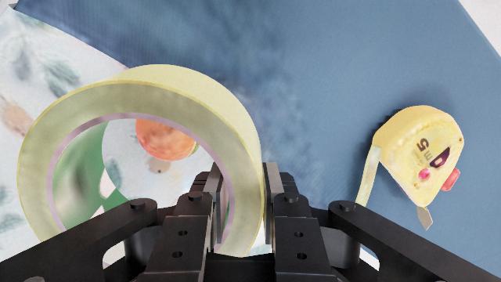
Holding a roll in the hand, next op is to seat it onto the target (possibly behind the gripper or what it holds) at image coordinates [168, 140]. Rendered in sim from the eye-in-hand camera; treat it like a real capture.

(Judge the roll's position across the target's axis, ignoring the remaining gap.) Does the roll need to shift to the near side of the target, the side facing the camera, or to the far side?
far
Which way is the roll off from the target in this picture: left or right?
right
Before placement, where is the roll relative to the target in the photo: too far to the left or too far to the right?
It's too far to the right.
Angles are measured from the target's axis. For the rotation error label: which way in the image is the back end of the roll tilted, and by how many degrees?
Left, 10°
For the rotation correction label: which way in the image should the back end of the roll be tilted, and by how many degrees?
Right, 10°
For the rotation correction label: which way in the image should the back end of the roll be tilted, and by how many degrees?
Right, 10°
